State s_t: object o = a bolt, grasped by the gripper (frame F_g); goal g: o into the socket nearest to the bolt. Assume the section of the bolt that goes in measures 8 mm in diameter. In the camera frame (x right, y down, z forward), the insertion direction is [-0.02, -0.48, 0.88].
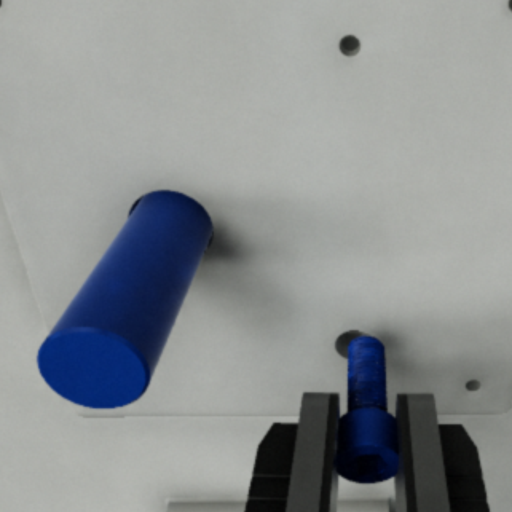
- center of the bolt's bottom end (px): [366, 347]
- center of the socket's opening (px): [354, 345]
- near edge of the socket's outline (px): [354, 330]
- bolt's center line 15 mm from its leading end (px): [367, 404]
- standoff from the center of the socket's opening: 5.7 mm
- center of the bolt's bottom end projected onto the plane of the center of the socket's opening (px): [366, 330]
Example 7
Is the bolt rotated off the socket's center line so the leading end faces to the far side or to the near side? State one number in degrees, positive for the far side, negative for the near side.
-6
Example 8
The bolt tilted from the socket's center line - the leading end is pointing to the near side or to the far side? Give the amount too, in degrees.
6° to the near side
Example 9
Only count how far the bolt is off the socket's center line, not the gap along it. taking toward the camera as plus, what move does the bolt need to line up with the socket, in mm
-4.6 mm
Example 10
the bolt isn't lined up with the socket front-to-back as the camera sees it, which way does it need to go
back, away from the camera
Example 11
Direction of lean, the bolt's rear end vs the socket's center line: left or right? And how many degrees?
0°
